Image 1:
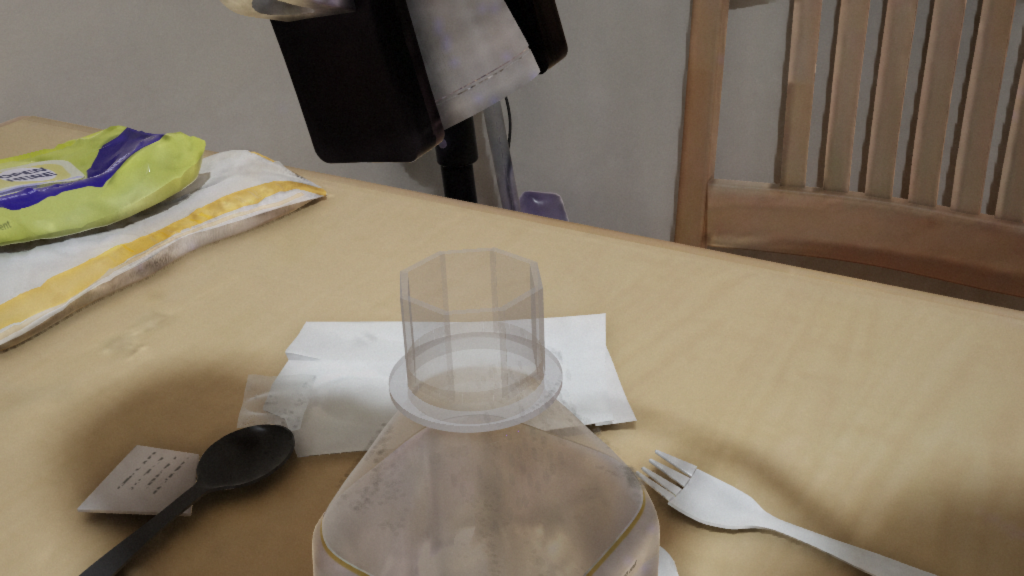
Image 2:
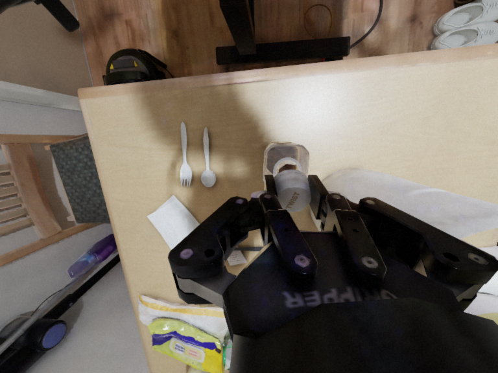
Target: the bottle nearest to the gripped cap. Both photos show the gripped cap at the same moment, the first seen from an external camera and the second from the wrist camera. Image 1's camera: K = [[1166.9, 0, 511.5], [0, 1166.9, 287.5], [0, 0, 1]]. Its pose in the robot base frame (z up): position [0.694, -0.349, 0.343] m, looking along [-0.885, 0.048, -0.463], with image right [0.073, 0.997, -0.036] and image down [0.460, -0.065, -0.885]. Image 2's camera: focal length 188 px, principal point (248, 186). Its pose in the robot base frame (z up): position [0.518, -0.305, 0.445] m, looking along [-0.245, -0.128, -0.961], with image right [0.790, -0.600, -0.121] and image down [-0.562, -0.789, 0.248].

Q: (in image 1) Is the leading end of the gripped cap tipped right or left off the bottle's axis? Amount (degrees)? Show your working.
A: Leading end at (454, 113)
10 mm back along its center line: (427, 58)
If it were straight, that would be at (451, 54)
The difference has a component of 24.2 px left
At about 6.08 px/mm, that's 24.2 / 6.08 = 4.0 mm
Its tail end leans asin(4.0 / 10) = 24° that way, so its leading end points right
So: Right, 24 degrees
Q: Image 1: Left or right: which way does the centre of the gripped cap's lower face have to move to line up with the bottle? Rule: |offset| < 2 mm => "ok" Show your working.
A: Leading end at (454, 113), bottle at (470, 279)
Gap along the axis ≈ 30.0 mm
Pushed straight on, it lands at (464, 272)
Its miss has a component of 4.9 px left
Scale that way ≈ 5.6 px/mm
Offset = 4.9 / 5.6 = 0.9 mm
So: ok
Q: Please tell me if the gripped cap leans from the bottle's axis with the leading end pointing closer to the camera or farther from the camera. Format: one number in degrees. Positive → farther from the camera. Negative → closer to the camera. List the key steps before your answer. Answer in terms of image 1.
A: If it were straight, the gripped cap would be seen about 71° from end-on
It's seen about 84° from end-on
Its tail end leans 84 - 71 = 13° farther from the camera, so its leading end points closer to the camera
So: -13
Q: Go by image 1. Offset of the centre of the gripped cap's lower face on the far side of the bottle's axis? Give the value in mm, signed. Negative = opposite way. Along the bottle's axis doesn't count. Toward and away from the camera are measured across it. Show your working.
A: Leading end at (454, 113), bottle at (470, 279)
Gap along the axis ≈ 30.0 mm
Pushed straight on, it lands at (464, 272)
Its miss has a component of 7.3 px farther from the camera
Scale that way ≈ 2.53 px/mm
Offset = 7.3 / 2.53 = 2.9 mm
So: 2.9
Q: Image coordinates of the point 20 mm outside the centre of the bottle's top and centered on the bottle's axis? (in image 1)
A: (463, 174)
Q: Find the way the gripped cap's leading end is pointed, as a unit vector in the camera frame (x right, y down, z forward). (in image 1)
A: [0.44, 0.86, 0.25]
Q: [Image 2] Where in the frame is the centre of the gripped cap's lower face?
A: (289, 183)
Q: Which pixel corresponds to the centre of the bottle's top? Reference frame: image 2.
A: (288, 174)
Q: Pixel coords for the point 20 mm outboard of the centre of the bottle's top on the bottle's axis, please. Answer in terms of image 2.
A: (290, 178)
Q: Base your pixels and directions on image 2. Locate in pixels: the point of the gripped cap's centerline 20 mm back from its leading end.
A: (292, 199)
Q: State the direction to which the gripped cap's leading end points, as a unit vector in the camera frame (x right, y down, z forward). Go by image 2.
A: [0.03, -0.65, 0.76]
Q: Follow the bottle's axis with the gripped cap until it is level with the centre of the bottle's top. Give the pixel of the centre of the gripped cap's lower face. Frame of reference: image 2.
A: (286, 177)
